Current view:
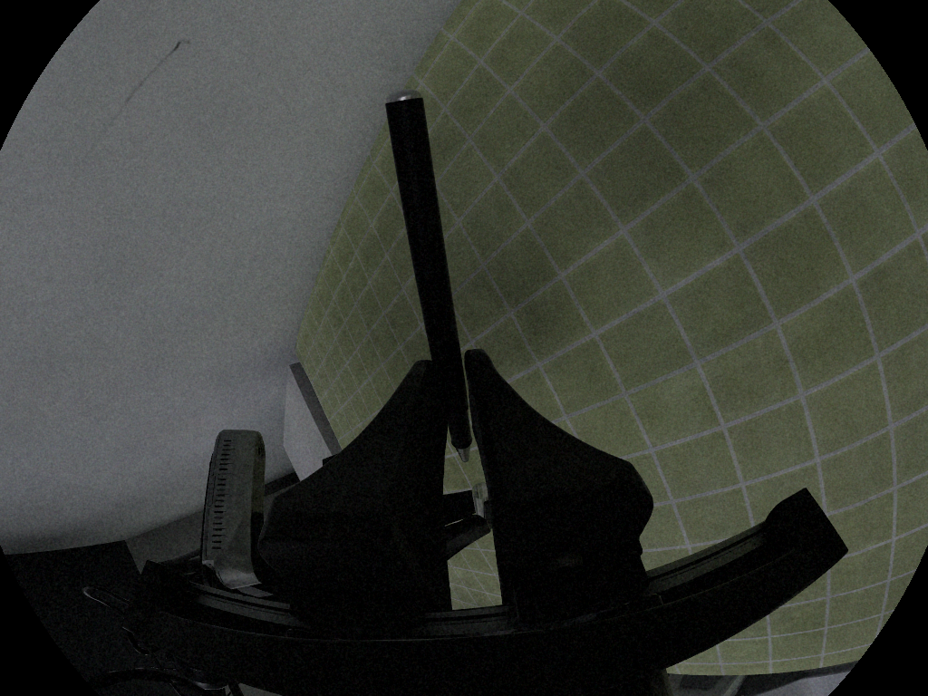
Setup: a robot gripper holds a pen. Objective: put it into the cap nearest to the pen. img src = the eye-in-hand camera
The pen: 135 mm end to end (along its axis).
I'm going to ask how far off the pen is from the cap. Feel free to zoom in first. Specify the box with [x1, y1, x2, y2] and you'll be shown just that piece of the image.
[410, 410, 540, 540]
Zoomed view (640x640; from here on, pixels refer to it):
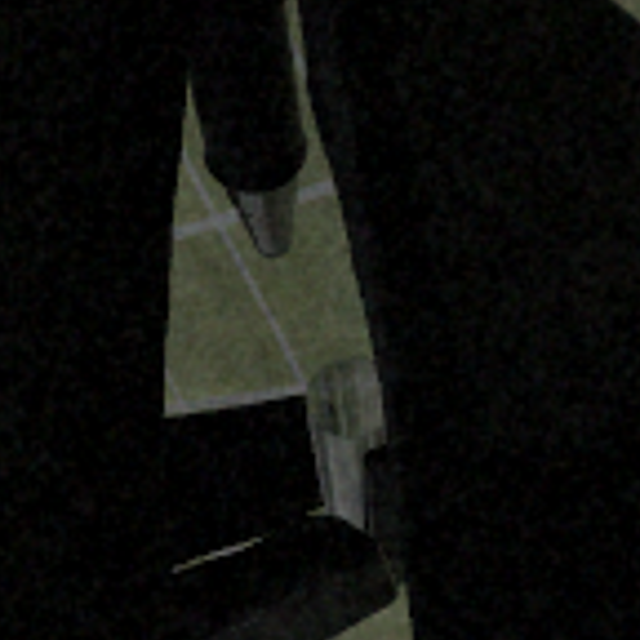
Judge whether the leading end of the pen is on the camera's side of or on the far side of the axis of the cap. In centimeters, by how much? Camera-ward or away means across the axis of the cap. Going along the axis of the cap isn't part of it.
far side, 0.13 cm
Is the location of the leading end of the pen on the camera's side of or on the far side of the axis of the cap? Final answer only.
far side
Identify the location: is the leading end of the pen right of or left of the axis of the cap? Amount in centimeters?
left, 0.53 cm
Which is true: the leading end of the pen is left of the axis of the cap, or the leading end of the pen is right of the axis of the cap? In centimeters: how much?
left, 0.53 cm
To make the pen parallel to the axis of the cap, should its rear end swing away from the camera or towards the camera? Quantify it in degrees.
0 degrees
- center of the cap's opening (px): (352, 396)
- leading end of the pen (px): (273, 245)
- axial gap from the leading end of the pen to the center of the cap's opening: 3.09 cm
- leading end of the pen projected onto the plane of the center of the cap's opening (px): (299, 393)
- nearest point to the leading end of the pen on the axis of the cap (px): (335, 249)
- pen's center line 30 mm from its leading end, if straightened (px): (239, 42)
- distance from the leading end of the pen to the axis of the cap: 0.55 cm
